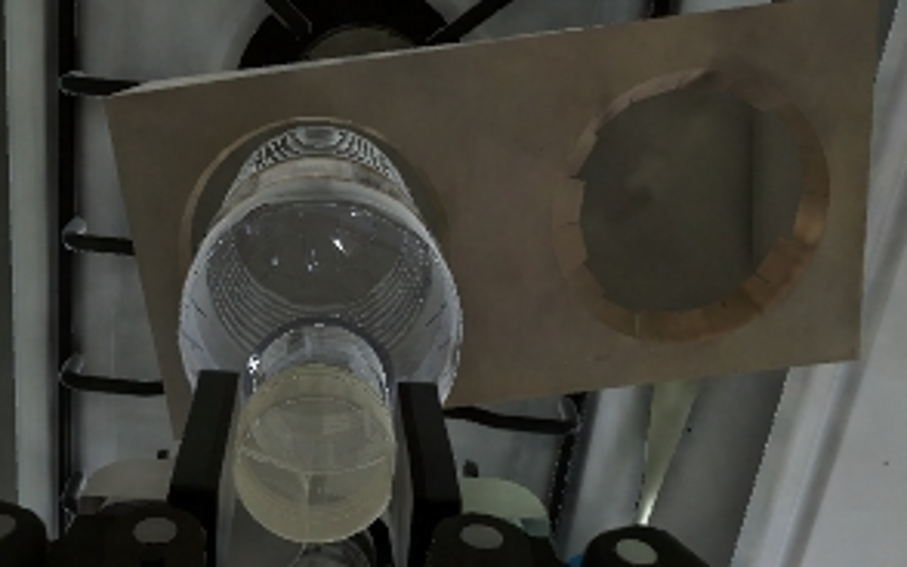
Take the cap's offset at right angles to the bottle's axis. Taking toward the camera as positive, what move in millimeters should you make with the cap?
3.8 mm
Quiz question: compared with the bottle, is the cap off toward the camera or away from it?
Away from it
